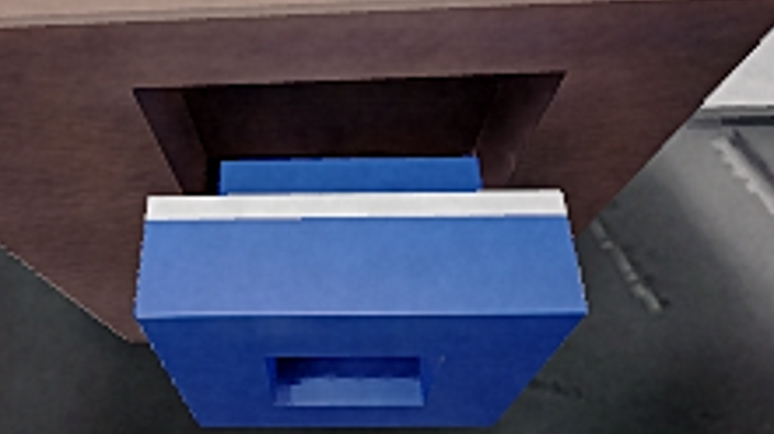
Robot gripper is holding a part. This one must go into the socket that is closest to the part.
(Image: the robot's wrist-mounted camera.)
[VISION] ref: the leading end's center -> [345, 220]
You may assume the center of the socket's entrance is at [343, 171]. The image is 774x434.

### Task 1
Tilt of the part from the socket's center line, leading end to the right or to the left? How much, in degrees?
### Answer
0°
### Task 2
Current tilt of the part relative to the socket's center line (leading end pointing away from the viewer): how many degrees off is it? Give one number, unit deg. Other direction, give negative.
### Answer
9
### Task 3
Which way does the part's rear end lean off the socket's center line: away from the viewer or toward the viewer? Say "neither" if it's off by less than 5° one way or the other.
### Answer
toward
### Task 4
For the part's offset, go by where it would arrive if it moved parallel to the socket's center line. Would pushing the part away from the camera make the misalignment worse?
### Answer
Yes
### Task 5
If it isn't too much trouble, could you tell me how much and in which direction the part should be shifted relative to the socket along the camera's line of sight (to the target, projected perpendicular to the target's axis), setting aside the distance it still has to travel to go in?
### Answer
7.2 mm toward the camera
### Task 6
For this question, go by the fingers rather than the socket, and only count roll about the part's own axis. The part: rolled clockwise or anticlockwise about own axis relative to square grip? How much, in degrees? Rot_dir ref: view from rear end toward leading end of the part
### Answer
1° clockwise
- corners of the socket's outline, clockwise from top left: [130, 88], [567, 71], [482, 225], [203, 234]
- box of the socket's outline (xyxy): [130, 71, 567, 234]
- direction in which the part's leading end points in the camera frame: [0.00, -0.86, 0.50]
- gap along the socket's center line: 4.3 mm
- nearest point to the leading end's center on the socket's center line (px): [344, 201]
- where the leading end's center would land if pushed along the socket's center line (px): [343, 192]
